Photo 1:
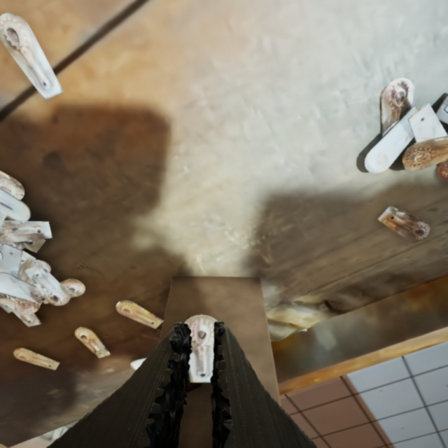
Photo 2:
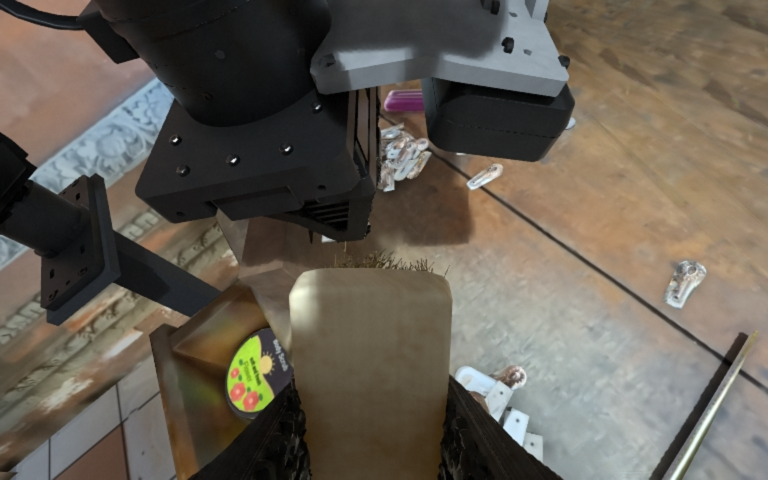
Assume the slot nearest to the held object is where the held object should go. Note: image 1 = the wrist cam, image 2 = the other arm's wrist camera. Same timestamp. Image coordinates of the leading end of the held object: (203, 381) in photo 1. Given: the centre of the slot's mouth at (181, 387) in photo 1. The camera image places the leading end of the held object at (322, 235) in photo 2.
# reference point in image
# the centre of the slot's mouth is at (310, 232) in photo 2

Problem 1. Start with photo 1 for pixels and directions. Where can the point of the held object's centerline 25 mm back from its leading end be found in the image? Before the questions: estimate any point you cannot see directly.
(201, 323)
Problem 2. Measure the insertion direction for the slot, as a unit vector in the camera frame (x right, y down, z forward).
[-0.02, 0.86, 0.51]
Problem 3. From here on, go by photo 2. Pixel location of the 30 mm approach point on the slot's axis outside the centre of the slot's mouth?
(357, 219)
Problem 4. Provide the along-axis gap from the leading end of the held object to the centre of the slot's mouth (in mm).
10.3 mm
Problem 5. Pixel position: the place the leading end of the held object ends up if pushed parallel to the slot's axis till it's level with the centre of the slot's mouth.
(306, 240)
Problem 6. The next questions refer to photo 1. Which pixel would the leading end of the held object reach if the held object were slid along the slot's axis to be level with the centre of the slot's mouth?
(203, 399)
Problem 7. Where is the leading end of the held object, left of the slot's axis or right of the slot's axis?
right
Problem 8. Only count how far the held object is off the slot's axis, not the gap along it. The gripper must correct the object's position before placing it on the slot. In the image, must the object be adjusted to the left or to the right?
To the left
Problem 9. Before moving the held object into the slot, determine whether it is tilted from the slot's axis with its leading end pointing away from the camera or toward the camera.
toward
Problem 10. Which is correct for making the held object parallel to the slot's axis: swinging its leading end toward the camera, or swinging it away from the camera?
away
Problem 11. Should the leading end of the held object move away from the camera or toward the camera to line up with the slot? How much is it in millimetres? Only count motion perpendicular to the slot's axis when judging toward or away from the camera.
away, 5.1 mm
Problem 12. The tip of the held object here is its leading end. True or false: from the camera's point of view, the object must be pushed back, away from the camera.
True
